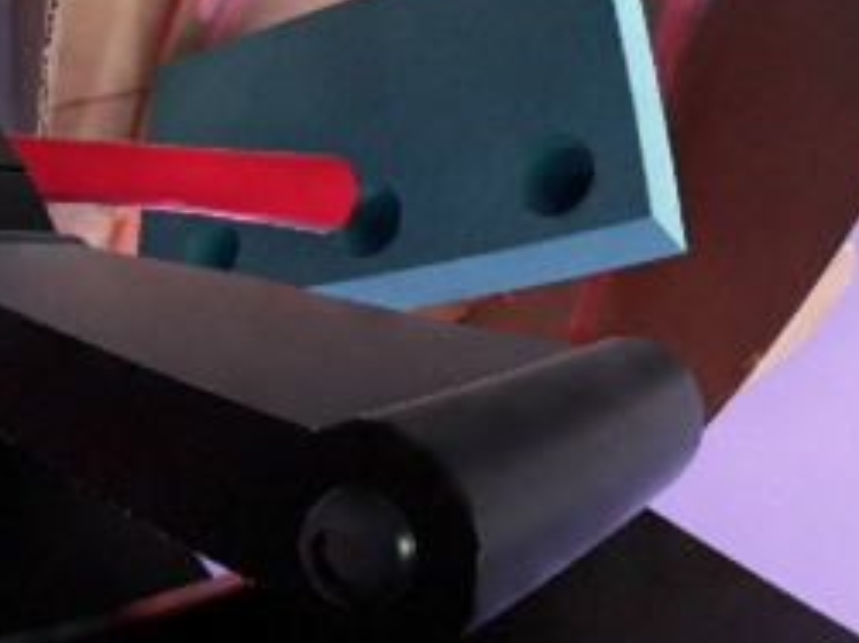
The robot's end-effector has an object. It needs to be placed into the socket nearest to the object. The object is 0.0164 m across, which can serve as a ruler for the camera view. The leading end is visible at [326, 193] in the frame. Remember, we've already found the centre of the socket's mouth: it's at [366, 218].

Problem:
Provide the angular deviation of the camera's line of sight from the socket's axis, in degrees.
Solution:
34.6
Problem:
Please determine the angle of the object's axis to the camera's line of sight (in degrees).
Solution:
44.6
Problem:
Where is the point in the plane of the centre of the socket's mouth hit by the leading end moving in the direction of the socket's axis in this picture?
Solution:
[374, 219]
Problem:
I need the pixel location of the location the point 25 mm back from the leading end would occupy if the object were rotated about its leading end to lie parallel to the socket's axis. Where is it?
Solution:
[256, 155]
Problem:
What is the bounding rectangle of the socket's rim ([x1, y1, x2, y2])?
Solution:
[332, 180, 401, 257]
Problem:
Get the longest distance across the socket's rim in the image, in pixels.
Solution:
80
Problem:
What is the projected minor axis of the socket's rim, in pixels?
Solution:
65
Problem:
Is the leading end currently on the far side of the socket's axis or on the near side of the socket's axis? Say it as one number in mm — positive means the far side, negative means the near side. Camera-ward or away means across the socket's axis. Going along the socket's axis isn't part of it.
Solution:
-2.0
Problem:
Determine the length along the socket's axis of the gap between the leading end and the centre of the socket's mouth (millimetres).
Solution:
20.4
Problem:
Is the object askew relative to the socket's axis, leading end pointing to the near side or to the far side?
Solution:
Near side
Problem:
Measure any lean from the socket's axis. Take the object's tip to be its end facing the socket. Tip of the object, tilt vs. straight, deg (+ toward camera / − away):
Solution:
4.3°
